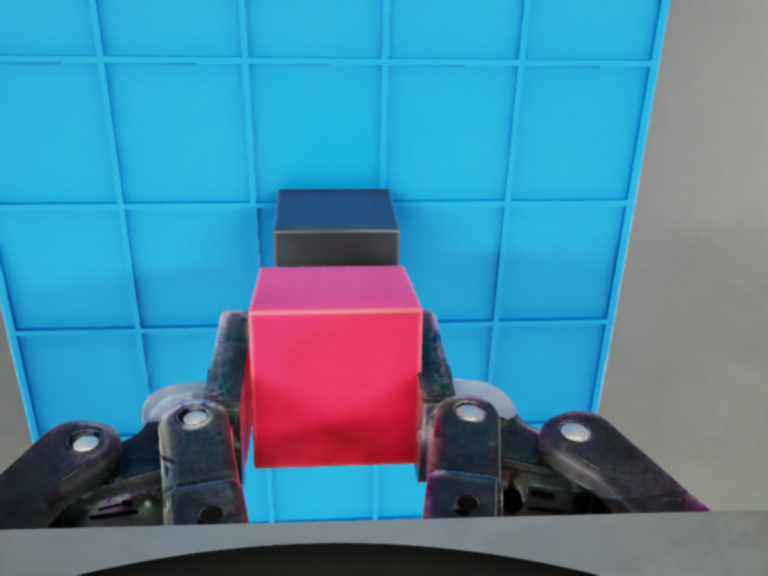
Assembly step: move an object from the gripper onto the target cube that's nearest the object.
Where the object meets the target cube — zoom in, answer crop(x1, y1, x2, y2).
crop(180, 130, 520, 470)
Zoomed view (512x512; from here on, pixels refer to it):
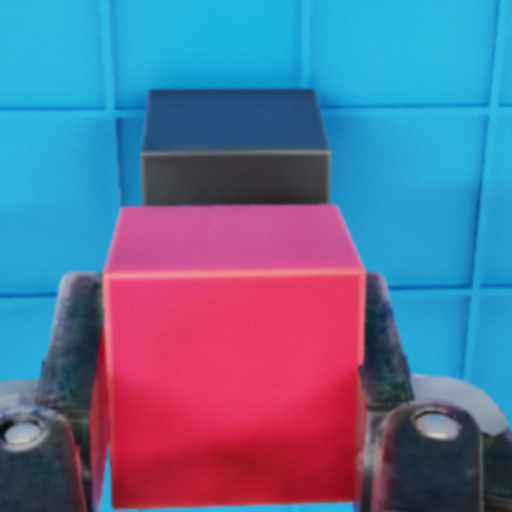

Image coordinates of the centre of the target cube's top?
(236, 237)

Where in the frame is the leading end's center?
(230, 307)

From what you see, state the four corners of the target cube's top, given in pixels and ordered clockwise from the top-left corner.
(138, 151), (332, 149), (326, 316), (145, 319)

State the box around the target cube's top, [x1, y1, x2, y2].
[138, 149, 332, 319]

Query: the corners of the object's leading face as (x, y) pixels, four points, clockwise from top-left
(120, 205), (337, 203), (333, 401), (127, 406)

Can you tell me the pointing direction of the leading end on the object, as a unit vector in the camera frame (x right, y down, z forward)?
[-0.09, -0.28, 0.96]

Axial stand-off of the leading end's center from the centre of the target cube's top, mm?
29.6 mm

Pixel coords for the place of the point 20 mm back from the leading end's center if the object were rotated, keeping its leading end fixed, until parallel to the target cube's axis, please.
(233, 373)

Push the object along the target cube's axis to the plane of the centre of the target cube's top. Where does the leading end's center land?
(227, 228)

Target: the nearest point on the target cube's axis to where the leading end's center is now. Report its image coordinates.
(241, 316)

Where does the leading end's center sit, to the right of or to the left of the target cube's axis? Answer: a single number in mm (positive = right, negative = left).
-1.7

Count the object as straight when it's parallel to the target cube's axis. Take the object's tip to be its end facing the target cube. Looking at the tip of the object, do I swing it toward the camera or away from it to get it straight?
Toward

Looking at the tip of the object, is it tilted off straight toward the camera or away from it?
Away

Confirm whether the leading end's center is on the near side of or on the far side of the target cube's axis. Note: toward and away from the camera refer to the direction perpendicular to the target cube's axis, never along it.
Near side

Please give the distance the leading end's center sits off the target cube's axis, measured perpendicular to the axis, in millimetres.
2.6 mm
